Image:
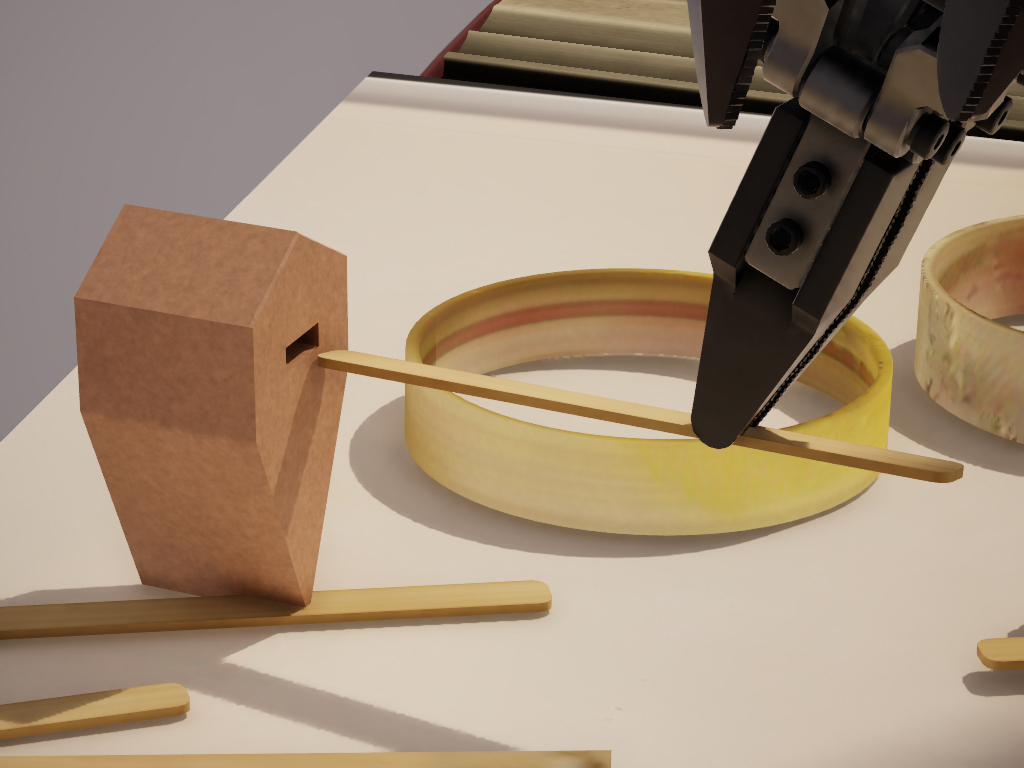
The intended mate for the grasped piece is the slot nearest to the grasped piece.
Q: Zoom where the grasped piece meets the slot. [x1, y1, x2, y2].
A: [260, 280, 510, 530]
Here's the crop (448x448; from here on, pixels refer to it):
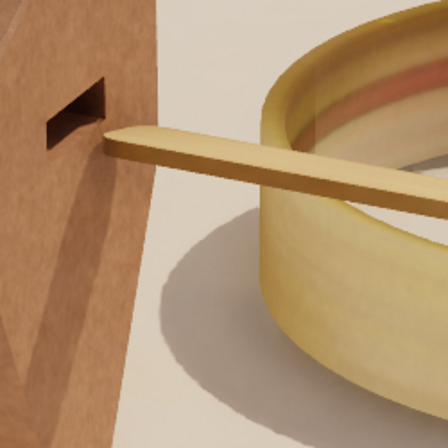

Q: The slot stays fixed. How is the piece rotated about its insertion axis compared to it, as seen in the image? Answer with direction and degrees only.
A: clockwise 13 degrees

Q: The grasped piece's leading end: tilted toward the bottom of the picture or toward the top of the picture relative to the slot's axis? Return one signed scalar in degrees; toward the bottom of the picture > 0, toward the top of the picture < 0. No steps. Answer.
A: -1

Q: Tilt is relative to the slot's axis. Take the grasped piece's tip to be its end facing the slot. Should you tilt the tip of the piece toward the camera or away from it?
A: toward

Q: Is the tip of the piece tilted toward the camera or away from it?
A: away

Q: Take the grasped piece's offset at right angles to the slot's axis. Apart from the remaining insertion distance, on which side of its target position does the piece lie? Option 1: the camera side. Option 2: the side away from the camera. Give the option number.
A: 2

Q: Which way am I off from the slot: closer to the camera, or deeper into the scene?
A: Deeper into the scene.

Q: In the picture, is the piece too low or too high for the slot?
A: It's too low in the picture.

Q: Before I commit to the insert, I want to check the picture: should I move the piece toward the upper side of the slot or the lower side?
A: Move it toward the upper side in the picture.

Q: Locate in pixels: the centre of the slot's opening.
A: [76, 120]

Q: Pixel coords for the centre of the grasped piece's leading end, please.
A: [118, 138]

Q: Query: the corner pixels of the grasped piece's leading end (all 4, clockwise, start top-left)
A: [94, 135], [143, 123], [142, 140], [92, 152]

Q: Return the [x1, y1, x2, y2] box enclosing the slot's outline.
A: [46, 75, 105, 166]

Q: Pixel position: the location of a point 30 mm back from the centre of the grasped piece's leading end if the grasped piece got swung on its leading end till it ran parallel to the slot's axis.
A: [412, 189]

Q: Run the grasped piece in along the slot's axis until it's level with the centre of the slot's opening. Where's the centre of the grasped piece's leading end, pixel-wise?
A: [110, 136]

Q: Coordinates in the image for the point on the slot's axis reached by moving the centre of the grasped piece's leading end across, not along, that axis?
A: [84, 121]
